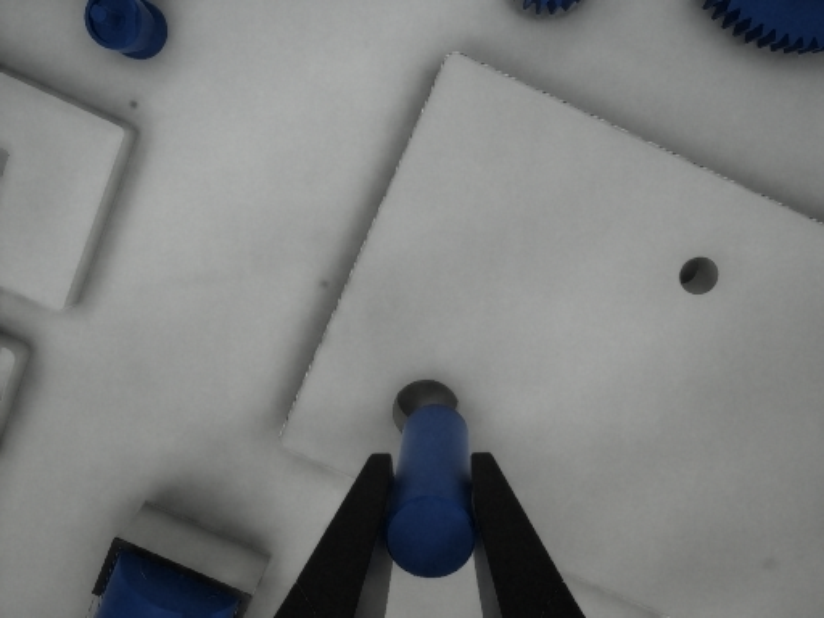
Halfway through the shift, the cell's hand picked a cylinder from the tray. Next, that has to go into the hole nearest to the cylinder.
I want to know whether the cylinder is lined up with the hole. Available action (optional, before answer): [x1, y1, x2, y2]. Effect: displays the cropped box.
[320, 320, 560, 560]
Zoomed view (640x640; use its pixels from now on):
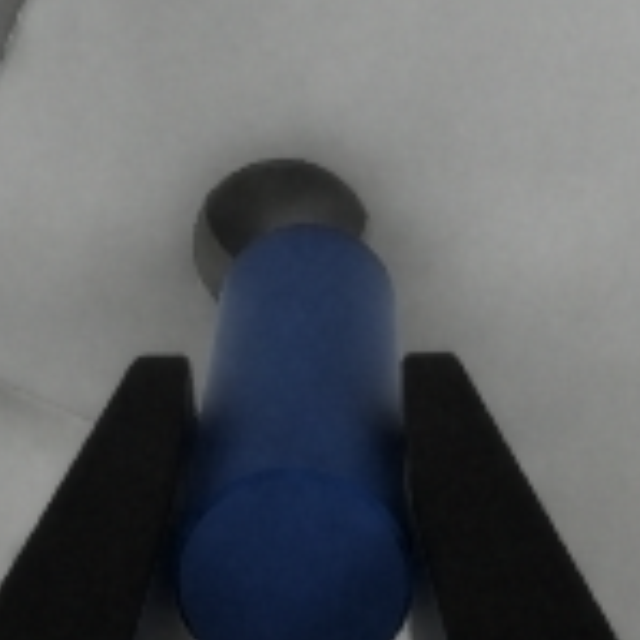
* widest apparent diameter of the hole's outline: 179 px
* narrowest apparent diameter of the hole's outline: 168 px
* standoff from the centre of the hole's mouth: 5.6 mm
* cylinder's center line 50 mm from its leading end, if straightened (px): (296, 586)
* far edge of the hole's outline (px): (278, 329)

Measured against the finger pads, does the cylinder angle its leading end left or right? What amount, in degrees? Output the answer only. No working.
0 degrees
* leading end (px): (308, 304)
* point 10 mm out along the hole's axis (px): (279, 283)
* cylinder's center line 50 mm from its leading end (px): (294, 578)
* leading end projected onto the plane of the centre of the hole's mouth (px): (308, 282)

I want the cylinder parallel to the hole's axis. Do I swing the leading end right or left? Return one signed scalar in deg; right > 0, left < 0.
0

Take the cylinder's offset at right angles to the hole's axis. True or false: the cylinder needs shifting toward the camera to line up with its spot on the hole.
True

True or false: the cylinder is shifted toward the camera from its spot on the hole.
False
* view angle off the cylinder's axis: 21 degrees
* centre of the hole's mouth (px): (283, 245)
